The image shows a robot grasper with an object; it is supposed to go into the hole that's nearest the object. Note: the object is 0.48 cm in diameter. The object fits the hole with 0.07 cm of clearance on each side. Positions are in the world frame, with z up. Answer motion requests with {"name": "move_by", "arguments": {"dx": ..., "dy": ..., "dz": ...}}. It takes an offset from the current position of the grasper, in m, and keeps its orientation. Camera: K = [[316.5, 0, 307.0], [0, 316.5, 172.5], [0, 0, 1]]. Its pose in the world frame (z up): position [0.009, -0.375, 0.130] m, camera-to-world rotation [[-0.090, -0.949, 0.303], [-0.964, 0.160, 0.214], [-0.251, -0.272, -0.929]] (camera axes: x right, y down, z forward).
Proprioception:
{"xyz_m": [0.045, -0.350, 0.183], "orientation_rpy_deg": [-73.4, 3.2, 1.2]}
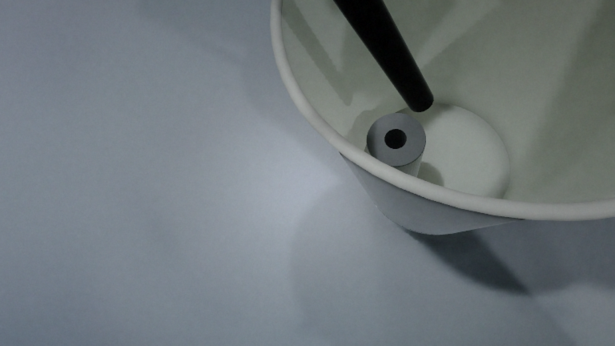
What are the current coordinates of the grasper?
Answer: [0.045, -0.350, 0.183]
